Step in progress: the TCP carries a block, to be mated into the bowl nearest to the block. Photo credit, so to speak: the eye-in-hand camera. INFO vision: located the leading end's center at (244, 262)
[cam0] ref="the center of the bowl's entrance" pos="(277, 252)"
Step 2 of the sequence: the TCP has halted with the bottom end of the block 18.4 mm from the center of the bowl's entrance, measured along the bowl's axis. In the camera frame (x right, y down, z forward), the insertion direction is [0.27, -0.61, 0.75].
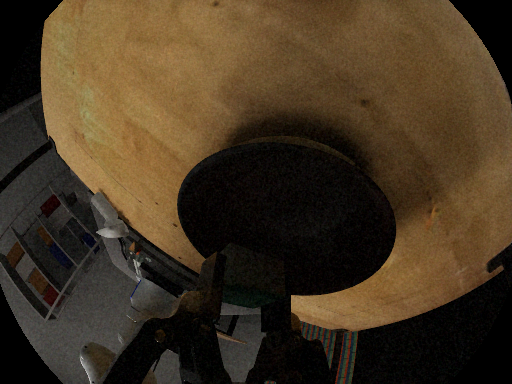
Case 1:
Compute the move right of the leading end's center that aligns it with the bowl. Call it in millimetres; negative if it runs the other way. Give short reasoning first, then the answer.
Leading end at (244, 262), bowl at (277, 252)
Gap along the axis ≈ 18.4 mm
Pushed straight in, it lands at (252, 242)
Its miss has a component of 27.7 px left
Scale that way ≈ 1.36 px/mm
Offset = 27.7 / 1.36 = 20.4 mm
=> +20.4
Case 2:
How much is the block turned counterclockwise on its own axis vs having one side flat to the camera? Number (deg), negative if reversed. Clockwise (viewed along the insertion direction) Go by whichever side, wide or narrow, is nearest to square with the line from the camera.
-27
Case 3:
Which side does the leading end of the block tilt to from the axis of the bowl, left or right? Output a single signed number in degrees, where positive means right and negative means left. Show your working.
Leading end at (244, 262)
20 mm back along its center line: (242, 290)
If it were straight, that would be at (234, 288)
The difference has a component of 7.7 px right
At about 1.61 px/mm, that's 7.7 / 1.61 = 4.8 mm
Its tail end leans asin(4.8 / 20) = 14° that way, so its leading end points left
=> -14
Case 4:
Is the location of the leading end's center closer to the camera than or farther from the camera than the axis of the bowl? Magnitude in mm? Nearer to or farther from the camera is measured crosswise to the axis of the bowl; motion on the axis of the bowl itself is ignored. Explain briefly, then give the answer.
Leading end at (244, 262), bowl at (277, 252)
Gap along the axis ≈ 18.4 mm
Pushed straight in, it lands at (252, 242)
Its miss has a component of 2.7 px closer to the camera
Scale that way ≈ 0.74 px/mm
Offset = 2.7 / 0.74 = 3.6 mm
=> 3.6 mm closer
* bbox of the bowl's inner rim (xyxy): [180, 150, 391, 294]
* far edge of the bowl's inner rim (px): (261, 288)
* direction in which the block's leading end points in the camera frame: [0.04, -0.65, 0.76]
